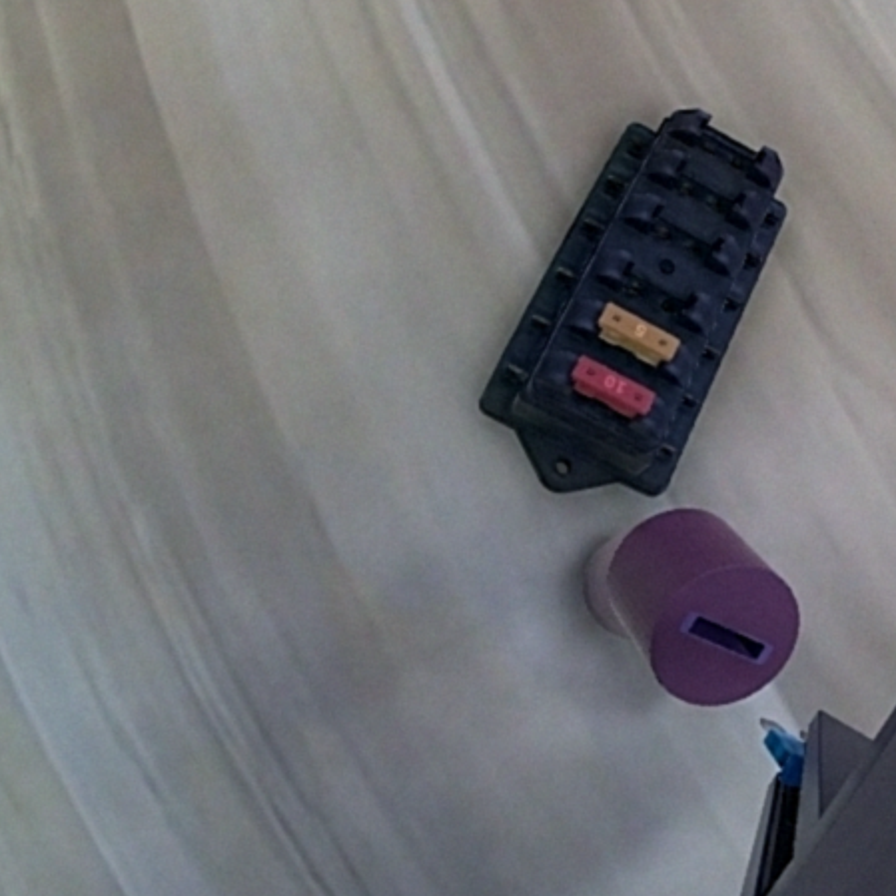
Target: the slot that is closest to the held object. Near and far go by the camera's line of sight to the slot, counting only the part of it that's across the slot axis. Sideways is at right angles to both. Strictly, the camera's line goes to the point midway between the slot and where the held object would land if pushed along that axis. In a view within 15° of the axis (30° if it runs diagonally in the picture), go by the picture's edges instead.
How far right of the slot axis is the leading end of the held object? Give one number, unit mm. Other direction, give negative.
-1.8
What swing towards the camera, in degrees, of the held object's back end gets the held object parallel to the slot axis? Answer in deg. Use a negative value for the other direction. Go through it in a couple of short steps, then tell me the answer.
If it were straight, the held object would be seen about 44° from end-on
It's seen about 41° from end-on
Its back end leans 44 - 41 = 3° towards the camera, so its leading end points away from the camera
Answer: -3
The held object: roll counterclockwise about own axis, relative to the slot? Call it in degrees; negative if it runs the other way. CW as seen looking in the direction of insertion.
3
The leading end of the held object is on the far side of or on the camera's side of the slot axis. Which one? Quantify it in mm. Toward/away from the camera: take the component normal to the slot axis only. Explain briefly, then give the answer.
Leading end at [787, 727], slot at [727, 638]
Gap along the axis ≈ 30.0 mm
Pushed straight in, it lands at [724, 649]
Its miss has a component of 6.4 px away from the camera
Scale that way ≈ 3.82 px/mm
Offset = 6.4 / 3.82 = 1.7 mm
Answer: Far side, 1.7 mm
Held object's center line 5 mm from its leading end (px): [799, 741]
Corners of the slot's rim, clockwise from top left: [698, 615], [766, 645], [755, 660], [687, 631]
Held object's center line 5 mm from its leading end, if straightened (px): [799, 742]
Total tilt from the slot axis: 3°
